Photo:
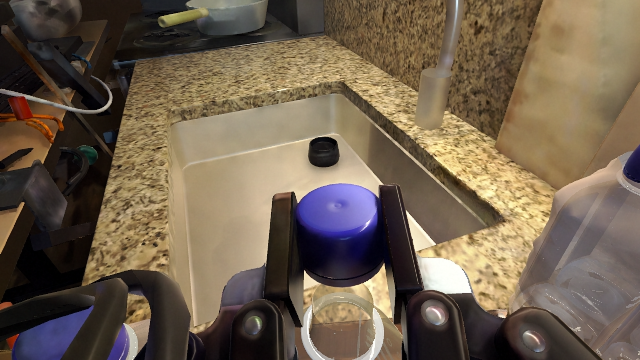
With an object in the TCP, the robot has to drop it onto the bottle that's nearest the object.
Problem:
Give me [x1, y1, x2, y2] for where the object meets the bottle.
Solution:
[260, 140, 480, 360]
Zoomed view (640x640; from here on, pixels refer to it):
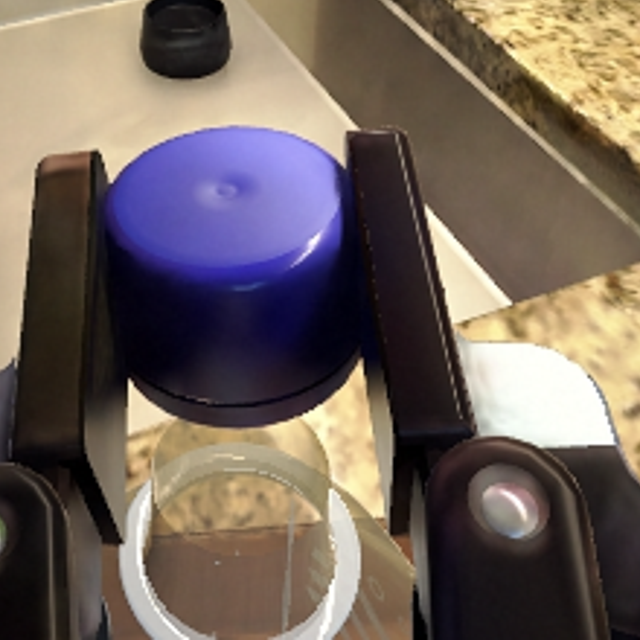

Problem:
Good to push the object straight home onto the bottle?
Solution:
Not yet. Tilt the object's back end 4.1° right and 3.6° toward the camera, pivoting on its leading end. Shift the object 5.7 mm toward the camera. Then slide it straight on.

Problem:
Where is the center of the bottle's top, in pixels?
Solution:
(239, 469)

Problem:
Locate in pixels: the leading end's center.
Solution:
(240, 334)

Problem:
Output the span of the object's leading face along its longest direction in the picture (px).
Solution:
247 px

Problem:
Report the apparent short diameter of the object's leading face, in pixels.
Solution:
180 px

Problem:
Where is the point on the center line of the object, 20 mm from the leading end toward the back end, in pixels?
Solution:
(227, 202)

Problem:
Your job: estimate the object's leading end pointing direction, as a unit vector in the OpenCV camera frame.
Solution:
[0.10, 0.84, 0.54]

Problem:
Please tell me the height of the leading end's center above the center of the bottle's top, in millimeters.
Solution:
19.1 mm

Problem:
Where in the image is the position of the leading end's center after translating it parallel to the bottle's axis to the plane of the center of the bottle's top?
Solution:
(239, 431)

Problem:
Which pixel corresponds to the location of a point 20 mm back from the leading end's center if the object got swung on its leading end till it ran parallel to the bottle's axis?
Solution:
(240, 210)
